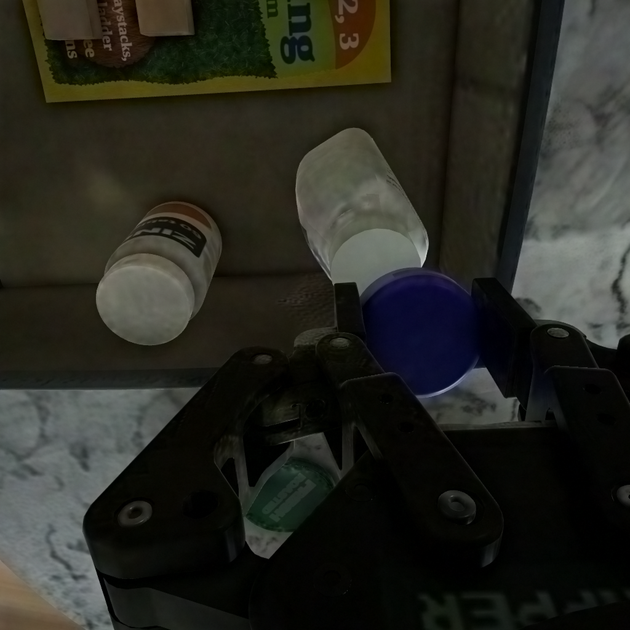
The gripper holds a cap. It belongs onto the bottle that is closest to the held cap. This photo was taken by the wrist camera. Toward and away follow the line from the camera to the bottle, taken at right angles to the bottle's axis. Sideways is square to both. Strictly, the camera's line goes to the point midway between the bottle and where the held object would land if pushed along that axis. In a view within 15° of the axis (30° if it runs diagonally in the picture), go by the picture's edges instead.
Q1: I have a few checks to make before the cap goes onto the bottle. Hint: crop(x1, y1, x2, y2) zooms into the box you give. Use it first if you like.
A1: crop(310, 180, 530, 400)
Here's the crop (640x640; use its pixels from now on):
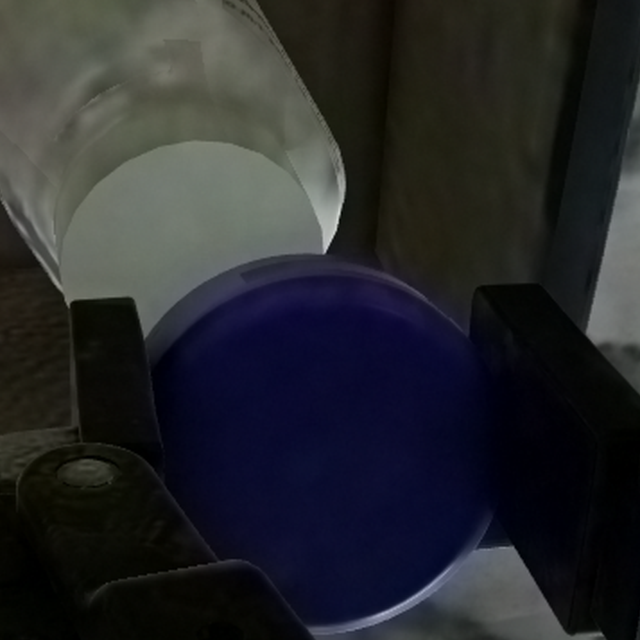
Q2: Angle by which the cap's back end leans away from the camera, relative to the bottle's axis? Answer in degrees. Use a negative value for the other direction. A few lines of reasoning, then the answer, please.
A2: If it were straight, the cap would be seen about 32° from end-on
It's seen about 19° from end-on
Its back end leans 32 - 19 = 13° towards the camera, so its leading end points away from the camera
=> -13
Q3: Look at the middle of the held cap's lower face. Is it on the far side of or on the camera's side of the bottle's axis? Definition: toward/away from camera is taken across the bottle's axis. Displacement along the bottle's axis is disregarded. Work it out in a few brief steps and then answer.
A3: Leading end at (292, 421), bottle at (192, 265)
Gap along the axis ≈ 41.4 mm
Pushed straight on, it lands at (238, 272)
Its miss has a component of 21.5 px away from the camera
Scale that way ≈ 6.55 px/mm
Offset = 21.5 / 6.55 = 3.3 mm
=> far side
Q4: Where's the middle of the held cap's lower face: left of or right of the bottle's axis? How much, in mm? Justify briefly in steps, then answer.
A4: Leading end at (292, 421), bottle at (192, 265)
Gap along the axis ≈ 41.4 mm
Pushed straight on, it lands at (238, 272)
Its miss has a component of 41.4 px right
Scale that way ≈ 7.33 px/mm
Offset = 41.4 / 7.33 = 5.6 mm
=> right, 5.6 mm
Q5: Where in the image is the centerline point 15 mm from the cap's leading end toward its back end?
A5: (317, 460)
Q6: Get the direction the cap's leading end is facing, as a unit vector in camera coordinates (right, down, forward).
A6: [0.00, -0.26, 0.97]
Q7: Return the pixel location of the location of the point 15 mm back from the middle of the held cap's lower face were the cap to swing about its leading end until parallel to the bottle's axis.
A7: (318, 491)
